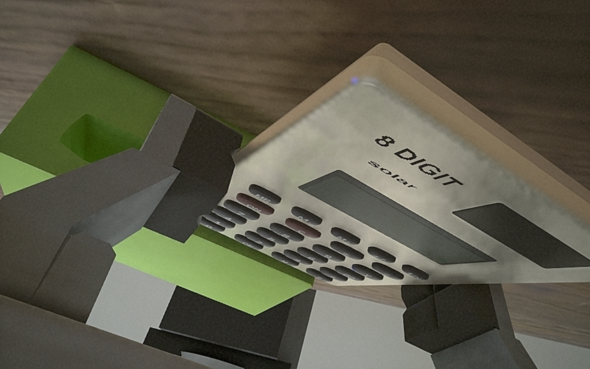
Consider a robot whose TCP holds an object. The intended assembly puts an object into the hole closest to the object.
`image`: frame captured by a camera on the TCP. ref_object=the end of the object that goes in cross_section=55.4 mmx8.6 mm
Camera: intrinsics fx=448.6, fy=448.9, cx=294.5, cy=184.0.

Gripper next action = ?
Tilt the object's rear end 6 degrees left and 12 degrees up in the image, pivoting on its leading end. Move the object 27.1 mm left and 20.7 mm up in the image. Then guide it straight in.
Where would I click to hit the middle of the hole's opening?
(167, 172)
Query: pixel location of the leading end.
(259, 240)
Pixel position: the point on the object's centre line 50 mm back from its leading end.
(365, 218)
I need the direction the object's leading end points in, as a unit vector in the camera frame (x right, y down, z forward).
[-0.48, 0.19, 0.85]
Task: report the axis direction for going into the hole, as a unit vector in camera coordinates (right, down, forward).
[-0.40, 0.40, 0.82]
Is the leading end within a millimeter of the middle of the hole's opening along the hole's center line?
No
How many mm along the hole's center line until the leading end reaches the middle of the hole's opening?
9.1 mm
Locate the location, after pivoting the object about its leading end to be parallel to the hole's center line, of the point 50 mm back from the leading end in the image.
(343, 164)
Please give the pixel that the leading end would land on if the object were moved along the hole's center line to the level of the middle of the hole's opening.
(249, 249)
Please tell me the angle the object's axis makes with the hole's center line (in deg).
13 degrees
